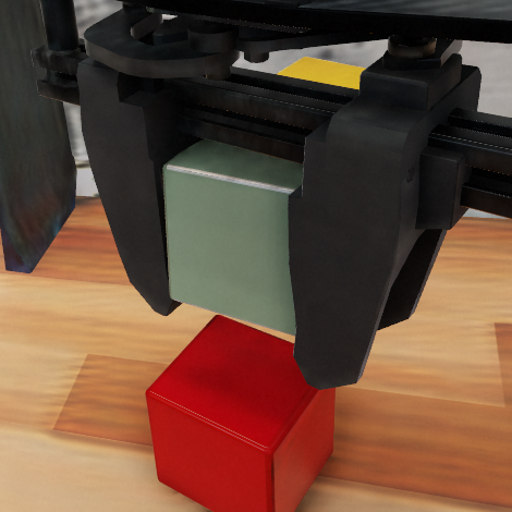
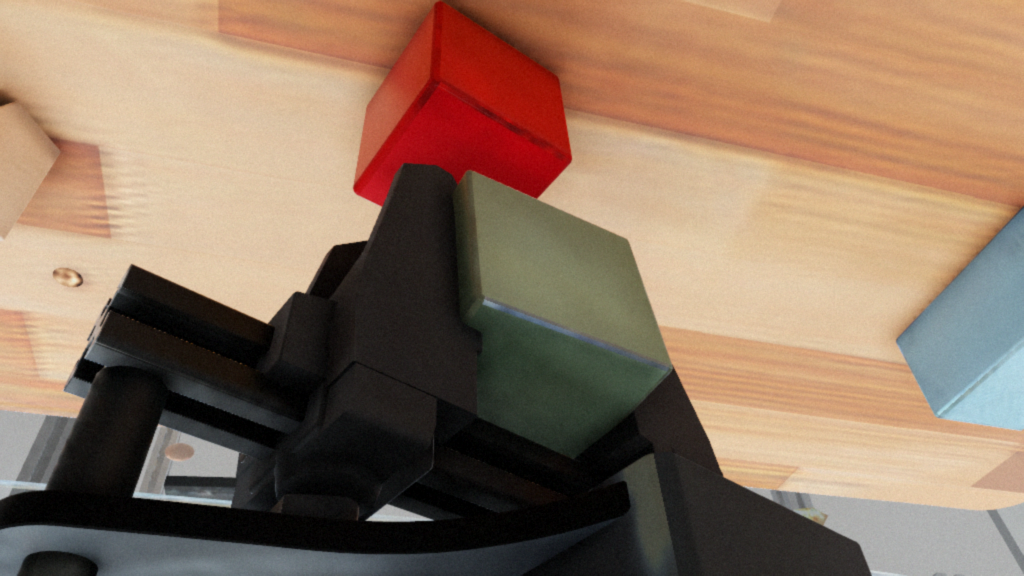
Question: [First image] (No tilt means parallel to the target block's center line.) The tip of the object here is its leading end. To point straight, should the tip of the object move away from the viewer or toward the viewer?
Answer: away

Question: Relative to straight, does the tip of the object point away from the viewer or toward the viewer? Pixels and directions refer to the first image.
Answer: toward

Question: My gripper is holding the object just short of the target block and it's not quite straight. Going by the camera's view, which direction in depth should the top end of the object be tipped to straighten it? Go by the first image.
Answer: Toward the camera

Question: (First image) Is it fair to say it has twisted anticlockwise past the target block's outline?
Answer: Yes

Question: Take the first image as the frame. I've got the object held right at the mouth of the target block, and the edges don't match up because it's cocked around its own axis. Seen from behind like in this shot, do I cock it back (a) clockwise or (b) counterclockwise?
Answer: a

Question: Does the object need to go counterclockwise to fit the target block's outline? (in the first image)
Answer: No

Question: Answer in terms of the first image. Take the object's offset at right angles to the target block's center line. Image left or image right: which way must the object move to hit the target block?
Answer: Image left

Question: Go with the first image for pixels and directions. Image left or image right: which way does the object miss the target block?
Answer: Image right

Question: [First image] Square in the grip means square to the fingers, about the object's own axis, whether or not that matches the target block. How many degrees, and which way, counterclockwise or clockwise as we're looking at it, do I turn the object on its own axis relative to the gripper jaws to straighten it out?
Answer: 9 degrees clockwise

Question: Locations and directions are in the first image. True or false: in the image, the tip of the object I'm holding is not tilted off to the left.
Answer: False

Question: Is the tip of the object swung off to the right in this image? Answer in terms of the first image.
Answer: No.

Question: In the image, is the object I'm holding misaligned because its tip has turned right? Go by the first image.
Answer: No
